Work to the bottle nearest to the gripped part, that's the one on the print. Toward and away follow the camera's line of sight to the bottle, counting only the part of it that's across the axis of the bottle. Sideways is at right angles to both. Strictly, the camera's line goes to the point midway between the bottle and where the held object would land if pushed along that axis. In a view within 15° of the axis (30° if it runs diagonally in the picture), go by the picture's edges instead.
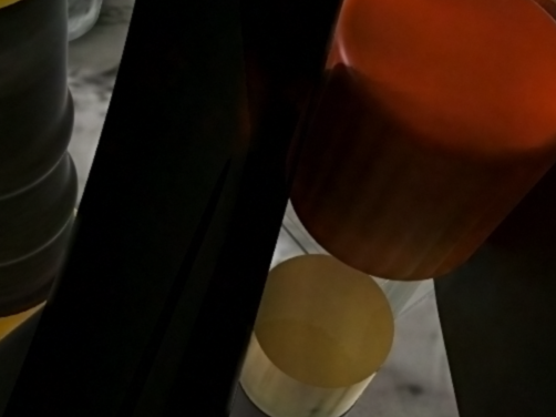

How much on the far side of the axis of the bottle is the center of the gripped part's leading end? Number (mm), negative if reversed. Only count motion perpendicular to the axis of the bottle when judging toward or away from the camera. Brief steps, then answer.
Bottom at [389, 183], bottle at [324, 316]
Gap along the axis ≈ 27.7 mm
Pushed straight on, it lands at [328, 302]
Its miss has a component of 14.6 px to the far side
Scale that way ≈ 6.2 px/mm
Offset = 14.6 / 6.2 = 2.4 mm
Answer: +2.4
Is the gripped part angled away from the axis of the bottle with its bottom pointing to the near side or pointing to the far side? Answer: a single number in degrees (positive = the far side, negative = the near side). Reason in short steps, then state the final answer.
Bottom at [389, 183]
20 mm back along its center line: [460, 62]
If it were straight, that would be at [458, 47]
The difference has a component of 11.2 px to the near side
At about 6.75 px/mm, that's 11.2 / 6.75 = 1.7 mm
Its rear end leans asin(1.7 / 20) = 5° that way, so its bottom points to the far side
Answer: +5
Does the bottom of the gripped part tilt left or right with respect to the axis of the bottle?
left
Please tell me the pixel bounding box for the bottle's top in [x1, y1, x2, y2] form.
[251, 253, 393, 387]
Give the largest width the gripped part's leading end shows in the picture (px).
214
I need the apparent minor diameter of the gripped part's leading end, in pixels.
169
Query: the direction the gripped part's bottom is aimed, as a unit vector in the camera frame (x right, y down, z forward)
[-0.23, 0.54, 0.81]
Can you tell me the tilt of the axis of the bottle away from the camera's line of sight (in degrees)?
30
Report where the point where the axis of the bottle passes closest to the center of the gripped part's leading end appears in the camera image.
[385, 199]
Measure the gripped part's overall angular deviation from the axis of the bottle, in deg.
5
